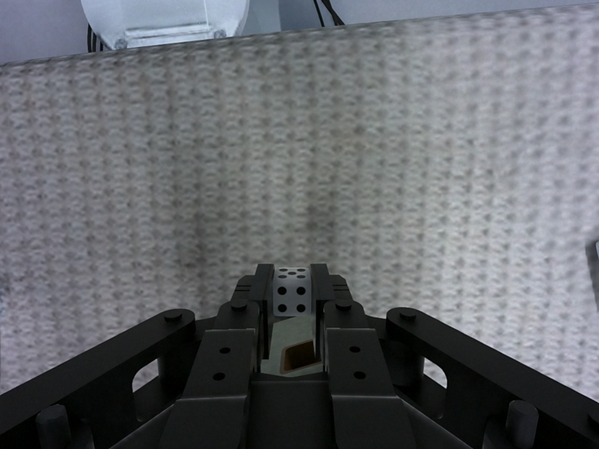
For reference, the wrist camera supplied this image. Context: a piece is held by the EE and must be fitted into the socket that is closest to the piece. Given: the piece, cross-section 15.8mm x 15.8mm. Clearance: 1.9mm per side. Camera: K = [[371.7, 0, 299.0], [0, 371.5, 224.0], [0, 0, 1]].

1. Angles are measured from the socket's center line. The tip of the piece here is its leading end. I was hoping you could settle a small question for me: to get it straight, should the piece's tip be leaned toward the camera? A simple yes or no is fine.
Yes
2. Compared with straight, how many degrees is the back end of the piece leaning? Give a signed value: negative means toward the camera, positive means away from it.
-8°
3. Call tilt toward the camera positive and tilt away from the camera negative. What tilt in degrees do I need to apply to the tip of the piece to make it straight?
+8°
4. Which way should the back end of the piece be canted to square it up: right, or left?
It should be canted left.
